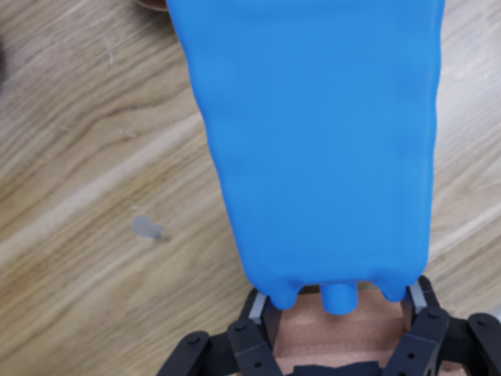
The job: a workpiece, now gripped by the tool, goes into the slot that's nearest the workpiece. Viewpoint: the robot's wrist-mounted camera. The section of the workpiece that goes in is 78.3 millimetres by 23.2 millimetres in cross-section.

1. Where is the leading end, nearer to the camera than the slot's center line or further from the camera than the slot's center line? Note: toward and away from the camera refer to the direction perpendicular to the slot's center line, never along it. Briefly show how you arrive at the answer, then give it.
Leading end at [340, 304], slot at [343, 336]
Gap along the axis ≈ 22.3 mm
Pushed straight in, it lands at [342, 334]
Its miss has a component of 2.2 px further from the camera
Scale that way ≈ 1.24 px/mm
Offset = 2.2 / 1.24 = 1.8 mm
Answer: Further
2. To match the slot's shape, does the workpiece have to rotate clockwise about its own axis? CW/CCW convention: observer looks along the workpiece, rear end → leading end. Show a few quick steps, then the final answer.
Across its leading end, its midline runs from [322, 305] to [358, 303]
Matched to the slot, that would run from [322, 305] to [358, 302]
So it's rolled about 2° clockwise
Answer: No
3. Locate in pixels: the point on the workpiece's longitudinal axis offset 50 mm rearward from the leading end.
[331, 217]
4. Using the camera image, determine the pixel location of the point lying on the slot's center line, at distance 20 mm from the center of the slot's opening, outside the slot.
[341, 309]
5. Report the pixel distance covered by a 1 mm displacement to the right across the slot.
1.7
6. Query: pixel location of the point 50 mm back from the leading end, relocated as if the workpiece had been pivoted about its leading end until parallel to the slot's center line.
[332, 218]
